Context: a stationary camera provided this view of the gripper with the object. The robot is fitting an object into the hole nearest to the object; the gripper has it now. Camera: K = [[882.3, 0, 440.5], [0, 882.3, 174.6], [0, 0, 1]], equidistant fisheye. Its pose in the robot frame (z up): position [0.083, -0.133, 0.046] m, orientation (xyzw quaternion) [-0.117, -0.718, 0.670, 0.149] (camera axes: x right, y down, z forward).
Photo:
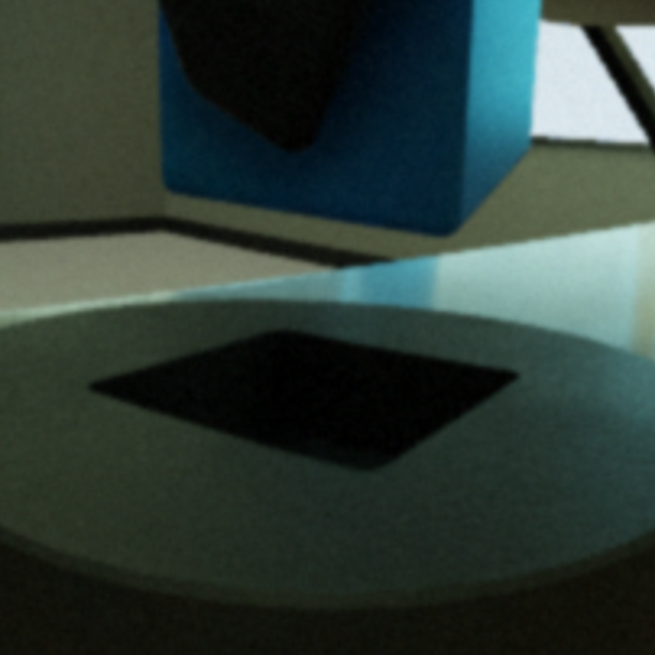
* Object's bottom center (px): [360, 173]
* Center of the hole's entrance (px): [314, 383]
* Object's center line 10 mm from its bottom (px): [363, 74]
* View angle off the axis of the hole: 73 degrees
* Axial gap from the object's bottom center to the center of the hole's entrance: 22 mm
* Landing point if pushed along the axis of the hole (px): [351, 383]
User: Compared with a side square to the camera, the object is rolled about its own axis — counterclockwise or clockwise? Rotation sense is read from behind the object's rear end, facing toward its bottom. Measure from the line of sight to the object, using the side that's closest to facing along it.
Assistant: Clockwise
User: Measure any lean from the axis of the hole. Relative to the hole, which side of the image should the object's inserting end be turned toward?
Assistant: Left
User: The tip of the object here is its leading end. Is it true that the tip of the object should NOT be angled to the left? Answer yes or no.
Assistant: no
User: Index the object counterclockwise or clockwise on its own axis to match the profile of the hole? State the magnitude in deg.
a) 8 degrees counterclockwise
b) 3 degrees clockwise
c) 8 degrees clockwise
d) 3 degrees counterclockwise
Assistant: c
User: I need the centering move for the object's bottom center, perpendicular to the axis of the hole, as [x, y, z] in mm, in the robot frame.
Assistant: [3.8, -0.5, 0.0]
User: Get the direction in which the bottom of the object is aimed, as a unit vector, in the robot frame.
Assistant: [-0.09, -0.21, -0.97]
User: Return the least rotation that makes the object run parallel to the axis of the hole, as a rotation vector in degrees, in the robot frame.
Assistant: [12, -5, 0]
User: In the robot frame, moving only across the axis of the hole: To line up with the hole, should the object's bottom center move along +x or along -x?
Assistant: +x
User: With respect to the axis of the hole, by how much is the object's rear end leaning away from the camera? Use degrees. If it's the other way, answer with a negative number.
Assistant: -13
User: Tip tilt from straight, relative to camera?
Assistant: 13° away from the camera.
